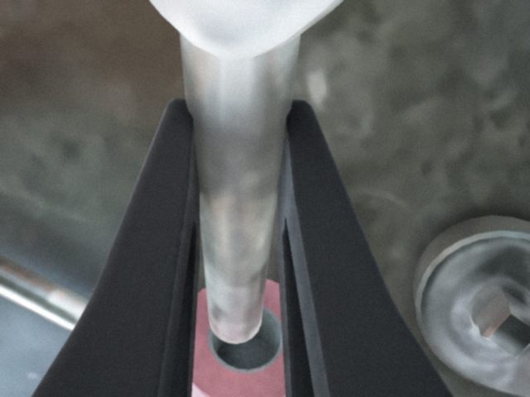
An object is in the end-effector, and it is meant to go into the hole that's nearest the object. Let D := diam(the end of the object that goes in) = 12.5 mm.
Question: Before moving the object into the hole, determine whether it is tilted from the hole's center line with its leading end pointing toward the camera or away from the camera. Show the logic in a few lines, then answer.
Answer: If it were straight, the object would be seen about 27° from end-on
It's seen about 20° from end-on
Its rear end leans 27 - 20 = 7° toward the camera, so its leading end points away from the camera
So: Away
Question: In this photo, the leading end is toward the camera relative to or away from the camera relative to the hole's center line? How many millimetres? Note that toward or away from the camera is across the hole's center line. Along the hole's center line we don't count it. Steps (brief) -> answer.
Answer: Leading end at (235, 320), hole at (246, 336)
Gap along the axis ≈ 14.4 mm
Pushed straight in, it lands at (234, 345)
Its miss has a component of 9.8 px toward the camera
Scale that way ≈ 3.57 px/mm
Offset = 9.8 / 3.57 = 2.7 mm
So: Toward, 2.7 mm
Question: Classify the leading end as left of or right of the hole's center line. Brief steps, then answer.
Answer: Leading end at (235, 320), hole at (246, 336)
Gap along the axis ≈ 14.4 mm
Pushed straight in, it lands at (234, 345)
Its miss has a component of 11.3 px left
Scale that way ≈ 3.84 px/mm
Offset = 11.3 / 3.84 = 2.9 mm
So: Left
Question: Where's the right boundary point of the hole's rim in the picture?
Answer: (281, 337)
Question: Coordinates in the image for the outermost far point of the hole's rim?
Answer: (247, 305)
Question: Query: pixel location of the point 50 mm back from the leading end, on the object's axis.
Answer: (237, 219)
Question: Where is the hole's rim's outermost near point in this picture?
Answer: (245, 369)
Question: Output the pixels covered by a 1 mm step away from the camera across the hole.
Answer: 3.5
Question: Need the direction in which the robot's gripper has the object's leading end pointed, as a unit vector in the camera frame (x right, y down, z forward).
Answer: [-0.05, 0.52, 0.86]
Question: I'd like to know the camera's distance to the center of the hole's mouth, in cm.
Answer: 16.7 cm
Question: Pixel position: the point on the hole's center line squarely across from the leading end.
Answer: (247, 310)
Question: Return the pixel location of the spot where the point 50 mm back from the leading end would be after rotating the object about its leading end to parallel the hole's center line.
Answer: (238, 191)
